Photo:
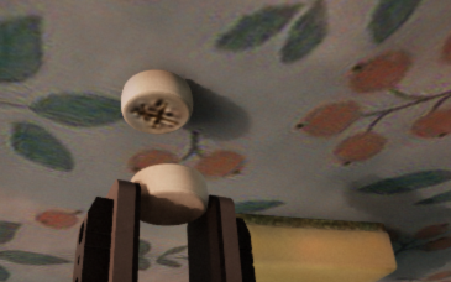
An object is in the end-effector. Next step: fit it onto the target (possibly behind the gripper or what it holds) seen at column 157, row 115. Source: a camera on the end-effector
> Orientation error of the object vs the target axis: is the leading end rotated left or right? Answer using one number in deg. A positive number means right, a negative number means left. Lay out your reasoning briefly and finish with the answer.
Leading end at (168, 182)
10 mm back along its center line: (168, 210)
If it were straight, that would be at (168, 210)
The difference has a component of 0.5 px right
At about 3.26 px/mm, that's 0.5 / 3.26 = 0.2 mm
Its tail end leans asin(0.2 / 10) = 1° that way, so its leading end points left
Answer: -1
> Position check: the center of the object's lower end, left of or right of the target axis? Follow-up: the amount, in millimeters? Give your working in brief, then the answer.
Leading end at (168, 182), target at (157, 115)
Gap along the axis ≈ 25.7 mm
Pushed straight on, it lands at (167, 118)
Its miss has a component of 10.1 px right
Scale that way ≈ 2.91 px/mm
Offset = 10.1 / 2.91 = 3.5 mm
Answer: right, 3.5 mm
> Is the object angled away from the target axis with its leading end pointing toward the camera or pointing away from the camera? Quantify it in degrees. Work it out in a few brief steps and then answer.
If it were straight, the object would be seen about 60° from end-on
It's seen about 59° from end-on
Its tail end leans 60 - 59 = 1° toward the camera, so its leading end points away from the camera
Answer: away, 1°
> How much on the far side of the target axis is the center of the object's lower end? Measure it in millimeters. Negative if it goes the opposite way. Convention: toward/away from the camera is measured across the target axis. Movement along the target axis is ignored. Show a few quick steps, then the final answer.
Leading end at (168, 182), target at (157, 115)
Gap along the axis ≈ 25.7 mm
Pushed straight on, it lands at (167, 118)
Its miss has a component of 3.1 px away from the camera
Scale that way ≈ 1.84 px/mm
Offset = 3.1 / 1.84 = 1.7 mm
Answer: 1.7
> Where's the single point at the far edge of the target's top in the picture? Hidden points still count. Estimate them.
(157, 135)
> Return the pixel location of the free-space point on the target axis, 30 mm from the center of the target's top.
(157, 191)
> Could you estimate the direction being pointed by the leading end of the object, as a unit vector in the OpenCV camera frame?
[-0.05, -0.87, 0.50]
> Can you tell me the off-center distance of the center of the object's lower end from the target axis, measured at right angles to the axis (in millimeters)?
3.8 mm
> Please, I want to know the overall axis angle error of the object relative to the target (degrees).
1°
